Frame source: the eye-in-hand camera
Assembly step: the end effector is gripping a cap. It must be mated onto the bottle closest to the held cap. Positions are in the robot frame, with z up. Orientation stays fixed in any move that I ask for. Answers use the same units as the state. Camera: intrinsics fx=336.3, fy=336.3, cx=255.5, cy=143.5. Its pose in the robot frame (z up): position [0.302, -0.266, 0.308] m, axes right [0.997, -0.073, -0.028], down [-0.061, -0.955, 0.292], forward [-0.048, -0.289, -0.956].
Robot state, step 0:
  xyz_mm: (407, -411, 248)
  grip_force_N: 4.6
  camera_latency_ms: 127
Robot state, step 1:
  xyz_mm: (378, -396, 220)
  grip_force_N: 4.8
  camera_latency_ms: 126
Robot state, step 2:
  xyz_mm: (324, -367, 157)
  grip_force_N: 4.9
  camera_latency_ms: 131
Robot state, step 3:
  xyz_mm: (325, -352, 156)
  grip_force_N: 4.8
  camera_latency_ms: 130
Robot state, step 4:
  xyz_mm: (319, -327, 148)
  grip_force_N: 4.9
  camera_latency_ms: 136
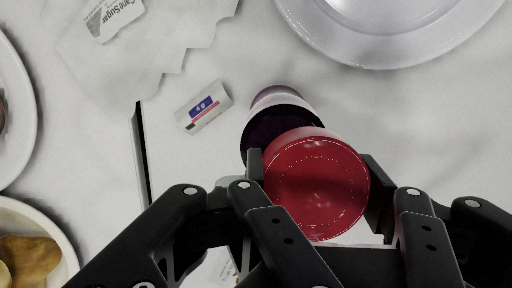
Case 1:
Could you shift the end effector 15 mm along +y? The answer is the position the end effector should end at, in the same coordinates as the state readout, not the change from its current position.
(319, -312, 148)
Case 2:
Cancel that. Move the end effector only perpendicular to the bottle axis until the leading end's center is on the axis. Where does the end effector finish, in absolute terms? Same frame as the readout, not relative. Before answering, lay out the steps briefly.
Now at (319, -327, 148)
Move by (-10, 7, 0)
x: 319 - 10 = 309
y: -327 + 7 = -320
z: 148 + 0 = 148
Final answer: (309, -320, 148)
